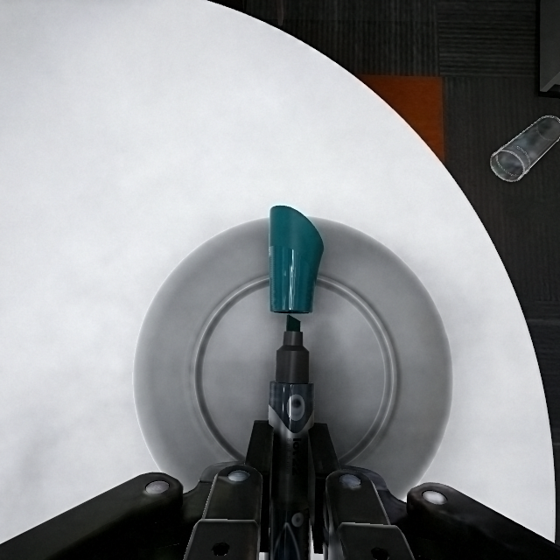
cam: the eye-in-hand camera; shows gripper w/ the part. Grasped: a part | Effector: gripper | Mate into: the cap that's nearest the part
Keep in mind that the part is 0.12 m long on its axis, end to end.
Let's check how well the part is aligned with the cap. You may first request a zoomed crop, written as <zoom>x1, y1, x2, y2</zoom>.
<zoom>240, 260, 350, 370</zoom>
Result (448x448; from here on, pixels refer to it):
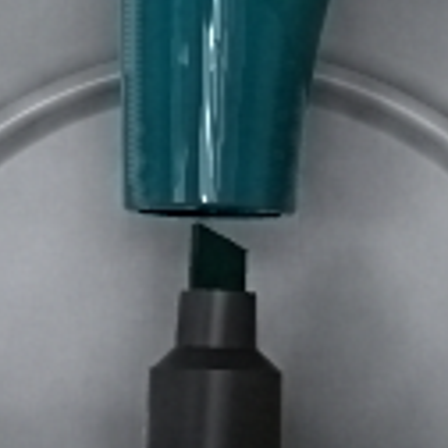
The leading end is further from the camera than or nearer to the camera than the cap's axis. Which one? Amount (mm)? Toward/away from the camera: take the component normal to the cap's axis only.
Can't tell exactly from this view: somewhere between 18.0 mm nearer and 5.0 mm further. A closer look or another angle would help.
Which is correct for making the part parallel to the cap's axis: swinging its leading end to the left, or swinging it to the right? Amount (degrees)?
0.0°
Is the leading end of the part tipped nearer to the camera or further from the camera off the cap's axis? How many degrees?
Further, 2.6°
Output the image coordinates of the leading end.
(210, 224)
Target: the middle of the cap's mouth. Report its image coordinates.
(209, 213)
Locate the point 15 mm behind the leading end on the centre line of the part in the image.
(206, 390)
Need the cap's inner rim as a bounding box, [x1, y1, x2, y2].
[137, 208, 282, 218]
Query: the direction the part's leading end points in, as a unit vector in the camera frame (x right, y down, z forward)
[0.03, -0.98, 0.19]
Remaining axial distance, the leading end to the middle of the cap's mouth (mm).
1.2 mm
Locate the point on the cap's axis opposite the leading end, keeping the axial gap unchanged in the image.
(209, 226)
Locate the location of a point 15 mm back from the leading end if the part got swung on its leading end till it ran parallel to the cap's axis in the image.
(206, 390)
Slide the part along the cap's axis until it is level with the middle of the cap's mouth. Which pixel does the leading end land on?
(210, 211)
